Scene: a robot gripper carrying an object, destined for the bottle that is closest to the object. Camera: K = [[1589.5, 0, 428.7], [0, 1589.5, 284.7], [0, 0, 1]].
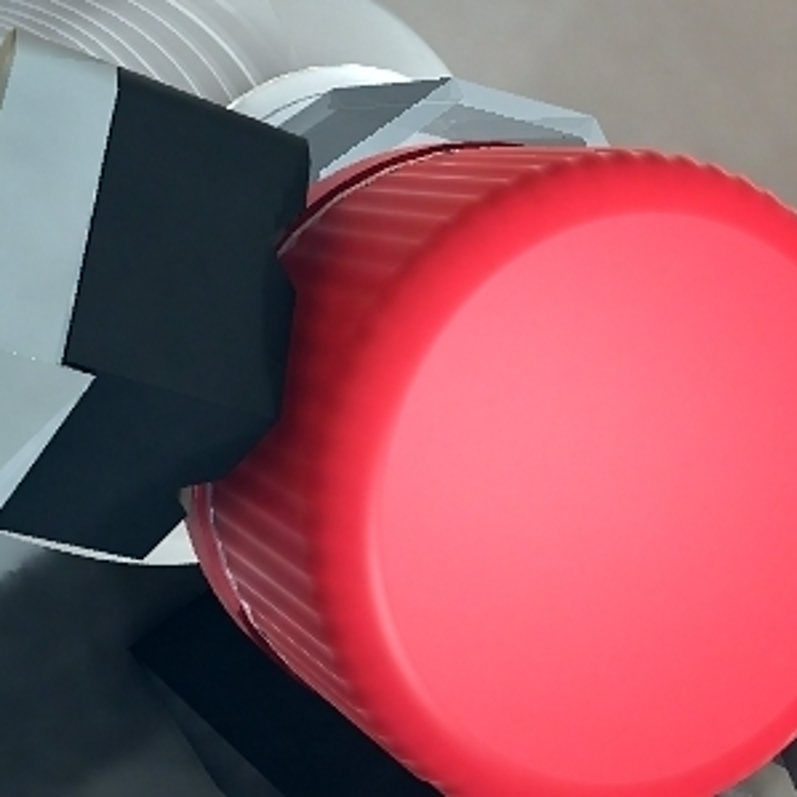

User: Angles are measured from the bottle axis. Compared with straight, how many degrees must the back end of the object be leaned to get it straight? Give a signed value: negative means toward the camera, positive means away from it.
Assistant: +4.3°

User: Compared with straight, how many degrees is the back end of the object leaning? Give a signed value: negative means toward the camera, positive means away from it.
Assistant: -4.3°

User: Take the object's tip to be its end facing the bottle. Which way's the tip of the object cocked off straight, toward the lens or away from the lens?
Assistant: Away

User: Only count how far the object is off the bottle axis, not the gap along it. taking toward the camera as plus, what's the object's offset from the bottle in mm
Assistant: +3.5 mm

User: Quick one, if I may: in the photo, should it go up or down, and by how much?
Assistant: Up, 7.8 mm

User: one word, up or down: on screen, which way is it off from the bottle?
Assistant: down
